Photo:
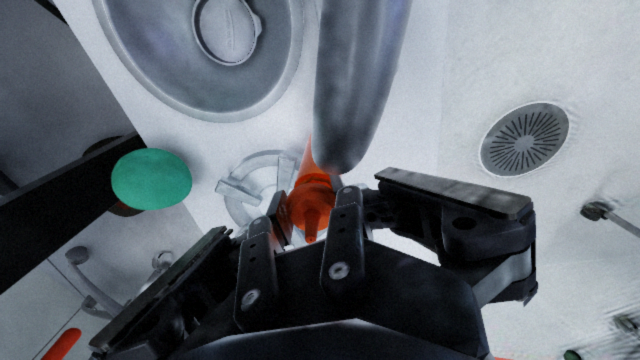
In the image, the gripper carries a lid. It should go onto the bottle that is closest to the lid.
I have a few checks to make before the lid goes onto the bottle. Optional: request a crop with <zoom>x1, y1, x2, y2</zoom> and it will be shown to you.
<zoom>280, 140, 390, 250</zoom>
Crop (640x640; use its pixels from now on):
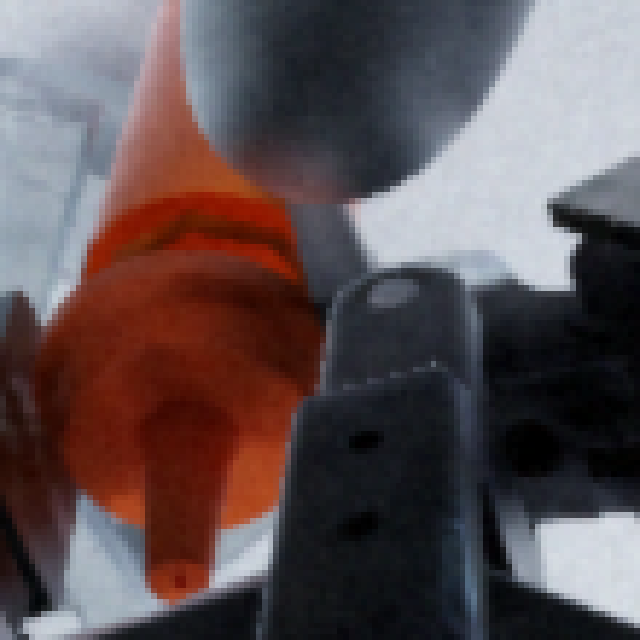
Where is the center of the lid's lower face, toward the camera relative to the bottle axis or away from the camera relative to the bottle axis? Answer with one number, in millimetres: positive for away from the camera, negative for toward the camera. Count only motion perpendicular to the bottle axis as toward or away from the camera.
-2.8
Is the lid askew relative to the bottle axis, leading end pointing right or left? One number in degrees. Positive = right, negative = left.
-5.1
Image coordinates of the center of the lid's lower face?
(189, 373)
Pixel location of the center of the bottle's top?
(213, 324)
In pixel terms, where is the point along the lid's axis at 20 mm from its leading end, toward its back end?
(192, 495)
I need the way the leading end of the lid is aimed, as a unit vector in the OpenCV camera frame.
[-0.04, -0.53, 0.85]
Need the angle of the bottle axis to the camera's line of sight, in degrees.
36.0
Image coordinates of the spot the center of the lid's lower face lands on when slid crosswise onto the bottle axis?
(206, 394)
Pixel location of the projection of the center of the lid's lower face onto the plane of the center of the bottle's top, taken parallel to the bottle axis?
(197, 304)
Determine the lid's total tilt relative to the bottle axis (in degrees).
5.1
